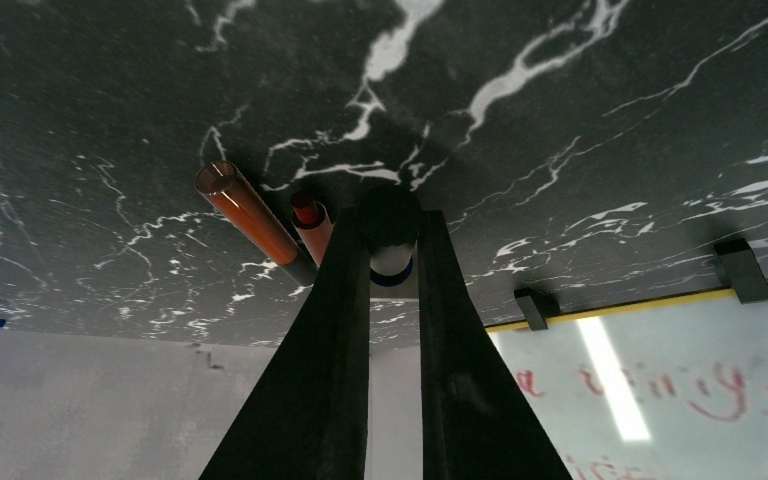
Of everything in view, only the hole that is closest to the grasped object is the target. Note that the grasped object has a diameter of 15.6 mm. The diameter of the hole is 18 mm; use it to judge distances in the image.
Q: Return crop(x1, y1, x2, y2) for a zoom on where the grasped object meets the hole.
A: crop(330, 180, 460, 310)
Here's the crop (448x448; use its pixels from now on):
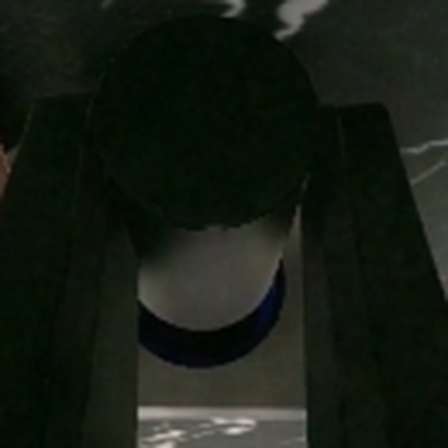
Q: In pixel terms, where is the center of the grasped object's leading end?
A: x=201, y=257
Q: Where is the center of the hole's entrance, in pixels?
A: x=199, y=281
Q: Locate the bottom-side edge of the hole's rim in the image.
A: x=199, y=357
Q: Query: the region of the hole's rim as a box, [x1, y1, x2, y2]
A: [124, 208, 275, 357]
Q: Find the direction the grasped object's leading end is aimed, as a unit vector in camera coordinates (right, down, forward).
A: [0.01, 0.29, 0.96]
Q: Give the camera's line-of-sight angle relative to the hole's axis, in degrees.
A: 10°
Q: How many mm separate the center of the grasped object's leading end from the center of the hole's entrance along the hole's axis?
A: Hard to tell when looking along the axis: roughly 11 to 24 mm. A side view would settle it.
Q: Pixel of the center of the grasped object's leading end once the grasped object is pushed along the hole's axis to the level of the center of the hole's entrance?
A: x=198, y=282
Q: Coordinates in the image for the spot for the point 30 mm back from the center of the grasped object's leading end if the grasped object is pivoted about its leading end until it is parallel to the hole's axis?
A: x=208, y=182
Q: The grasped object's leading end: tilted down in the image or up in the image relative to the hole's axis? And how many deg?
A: down, 3°
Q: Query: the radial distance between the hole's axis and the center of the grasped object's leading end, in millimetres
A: 0.1 mm
